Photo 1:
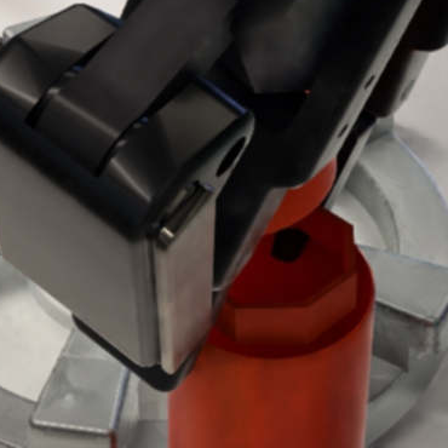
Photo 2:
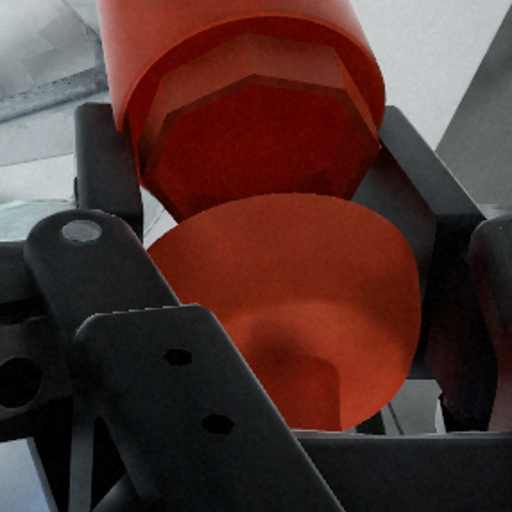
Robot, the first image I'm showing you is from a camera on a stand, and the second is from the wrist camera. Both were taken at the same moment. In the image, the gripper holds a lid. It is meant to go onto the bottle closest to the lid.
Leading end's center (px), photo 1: (225, 166)
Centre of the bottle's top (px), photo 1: (269, 249)
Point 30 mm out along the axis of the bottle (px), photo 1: (268, 104)
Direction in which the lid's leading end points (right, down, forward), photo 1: [0.06, 0.75, 0.66]
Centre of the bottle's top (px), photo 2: (258, 164)
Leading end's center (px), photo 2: (266, 294)
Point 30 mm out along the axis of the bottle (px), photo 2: (297, 359)
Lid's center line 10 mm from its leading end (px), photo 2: (279, 361)
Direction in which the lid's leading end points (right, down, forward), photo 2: [-0.01, -0.70, 0.71]
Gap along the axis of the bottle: 14.1 mm
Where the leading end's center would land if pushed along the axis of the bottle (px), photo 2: (251, 209)
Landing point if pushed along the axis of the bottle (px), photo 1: (226, 232)
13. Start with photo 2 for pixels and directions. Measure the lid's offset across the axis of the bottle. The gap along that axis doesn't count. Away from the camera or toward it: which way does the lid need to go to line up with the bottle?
toward
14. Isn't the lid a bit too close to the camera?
No
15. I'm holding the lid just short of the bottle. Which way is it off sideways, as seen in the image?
Left.
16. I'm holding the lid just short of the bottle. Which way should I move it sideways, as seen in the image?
Right.
